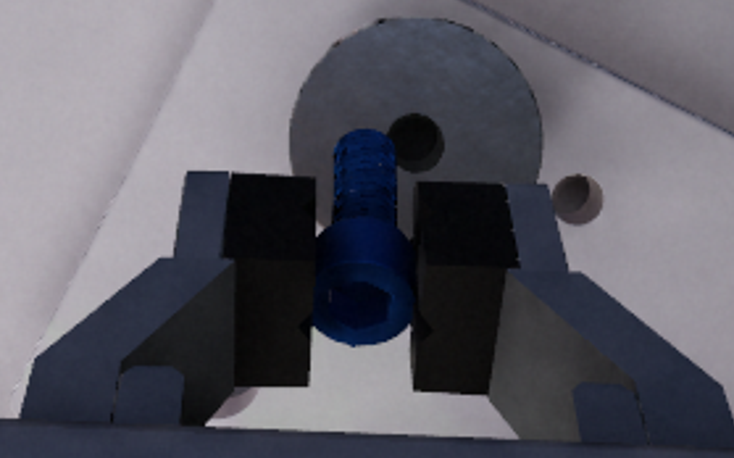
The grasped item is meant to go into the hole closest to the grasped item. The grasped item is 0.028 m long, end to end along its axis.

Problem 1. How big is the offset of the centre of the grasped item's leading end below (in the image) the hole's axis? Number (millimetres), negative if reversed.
-2
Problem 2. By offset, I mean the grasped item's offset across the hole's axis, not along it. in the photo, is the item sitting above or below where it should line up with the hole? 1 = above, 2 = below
1
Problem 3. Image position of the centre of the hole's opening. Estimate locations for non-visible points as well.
(415, 143)
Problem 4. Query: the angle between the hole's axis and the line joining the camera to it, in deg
6 degrees
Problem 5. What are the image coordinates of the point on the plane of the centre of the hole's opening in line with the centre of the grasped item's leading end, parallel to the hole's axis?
(362, 127)
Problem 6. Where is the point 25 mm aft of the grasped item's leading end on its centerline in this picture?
(361, 286)
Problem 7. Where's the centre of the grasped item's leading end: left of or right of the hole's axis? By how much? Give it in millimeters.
left, 8 mm
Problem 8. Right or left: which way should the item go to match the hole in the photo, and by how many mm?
Right, 8 mm
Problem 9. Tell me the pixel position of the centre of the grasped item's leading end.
(364, 150)
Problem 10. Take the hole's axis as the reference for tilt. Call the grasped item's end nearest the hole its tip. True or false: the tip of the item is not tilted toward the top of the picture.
False
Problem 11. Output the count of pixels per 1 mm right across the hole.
6.6
